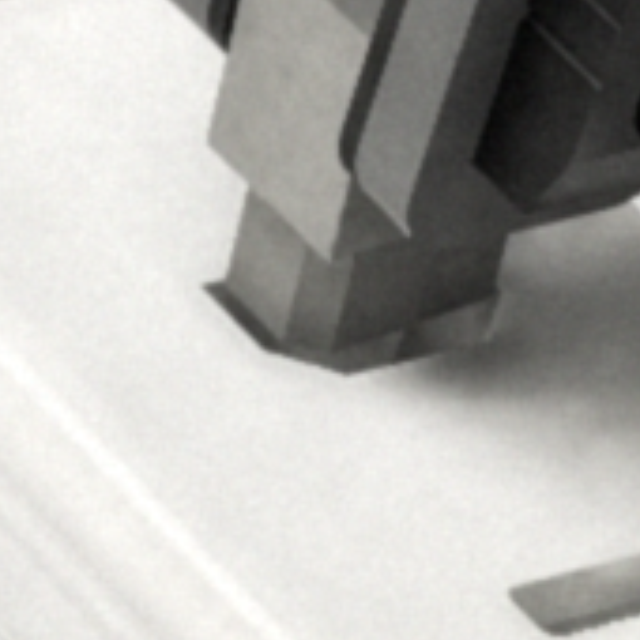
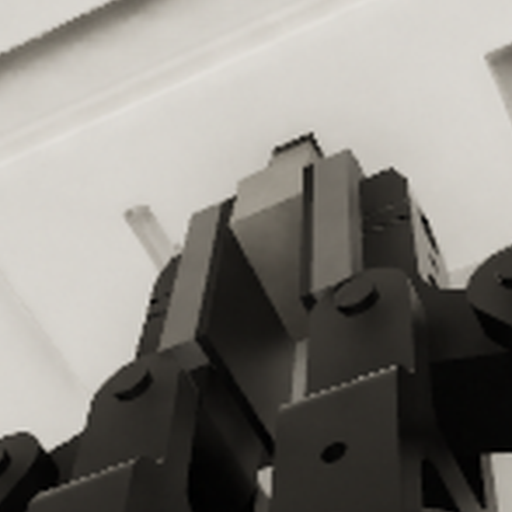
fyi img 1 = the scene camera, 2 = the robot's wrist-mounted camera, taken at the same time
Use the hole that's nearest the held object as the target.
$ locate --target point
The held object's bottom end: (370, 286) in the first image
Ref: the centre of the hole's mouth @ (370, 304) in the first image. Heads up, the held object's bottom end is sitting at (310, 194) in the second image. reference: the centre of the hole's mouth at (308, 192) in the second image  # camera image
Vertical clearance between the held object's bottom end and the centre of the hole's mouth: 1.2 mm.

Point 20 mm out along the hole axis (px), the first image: (460, 35)
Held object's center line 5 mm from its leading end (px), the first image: (387, 221)
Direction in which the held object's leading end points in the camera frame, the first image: [-0.19, 0.77, 0.61]
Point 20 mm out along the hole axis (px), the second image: (306, 258)
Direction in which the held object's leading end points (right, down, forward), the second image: [0.08, -0.48, 0.87]
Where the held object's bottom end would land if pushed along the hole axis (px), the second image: (310, 191)
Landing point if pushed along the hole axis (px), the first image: (365, 301)

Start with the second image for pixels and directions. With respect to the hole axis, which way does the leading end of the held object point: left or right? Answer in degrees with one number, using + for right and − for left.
3

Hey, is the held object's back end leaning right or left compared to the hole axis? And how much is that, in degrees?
Left, 3 deg

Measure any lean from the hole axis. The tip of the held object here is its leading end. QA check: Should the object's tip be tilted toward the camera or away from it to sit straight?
The tip should be tilted 5° toward the camera.

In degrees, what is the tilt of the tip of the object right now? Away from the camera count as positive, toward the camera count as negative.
+5°

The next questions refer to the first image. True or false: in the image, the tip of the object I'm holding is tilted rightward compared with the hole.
True

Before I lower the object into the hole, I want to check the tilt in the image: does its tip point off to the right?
Yes
